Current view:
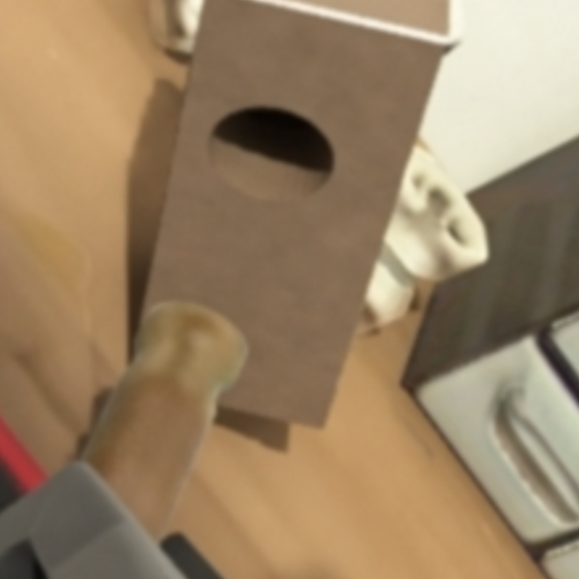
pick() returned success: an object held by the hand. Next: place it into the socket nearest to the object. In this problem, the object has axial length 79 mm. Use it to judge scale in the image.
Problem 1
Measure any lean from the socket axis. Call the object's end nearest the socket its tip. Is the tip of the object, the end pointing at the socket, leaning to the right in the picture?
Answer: Yes
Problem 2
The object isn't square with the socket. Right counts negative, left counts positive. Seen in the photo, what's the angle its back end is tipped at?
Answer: 8°
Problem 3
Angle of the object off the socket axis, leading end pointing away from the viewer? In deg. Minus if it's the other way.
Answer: -4
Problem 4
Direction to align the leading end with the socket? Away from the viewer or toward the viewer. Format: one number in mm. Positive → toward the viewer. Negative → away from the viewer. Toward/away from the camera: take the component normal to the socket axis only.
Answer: 6
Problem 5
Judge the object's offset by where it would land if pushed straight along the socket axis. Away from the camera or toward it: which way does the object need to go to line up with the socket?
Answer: toward
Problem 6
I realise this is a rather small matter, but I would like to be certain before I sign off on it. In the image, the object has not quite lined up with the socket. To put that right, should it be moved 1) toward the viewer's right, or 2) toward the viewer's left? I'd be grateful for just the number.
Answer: 1
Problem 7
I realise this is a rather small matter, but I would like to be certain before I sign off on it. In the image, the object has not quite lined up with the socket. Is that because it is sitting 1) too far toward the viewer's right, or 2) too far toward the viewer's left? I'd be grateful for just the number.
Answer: 2
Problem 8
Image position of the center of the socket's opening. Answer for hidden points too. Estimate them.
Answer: (270, 154)
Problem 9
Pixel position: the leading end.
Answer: (198, 332)
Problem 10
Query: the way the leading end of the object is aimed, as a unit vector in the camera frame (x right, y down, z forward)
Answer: [0.28, -0.57, 0.77]
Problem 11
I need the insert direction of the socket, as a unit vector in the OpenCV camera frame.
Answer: [0.14, -0.55, 0.83]
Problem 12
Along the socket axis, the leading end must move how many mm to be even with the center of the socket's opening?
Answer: 35 mm
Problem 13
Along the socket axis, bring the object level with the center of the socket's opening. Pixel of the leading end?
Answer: (235, 176)
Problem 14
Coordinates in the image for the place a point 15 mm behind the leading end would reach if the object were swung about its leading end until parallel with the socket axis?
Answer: (178, 413)
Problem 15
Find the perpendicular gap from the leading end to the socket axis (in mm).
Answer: 8
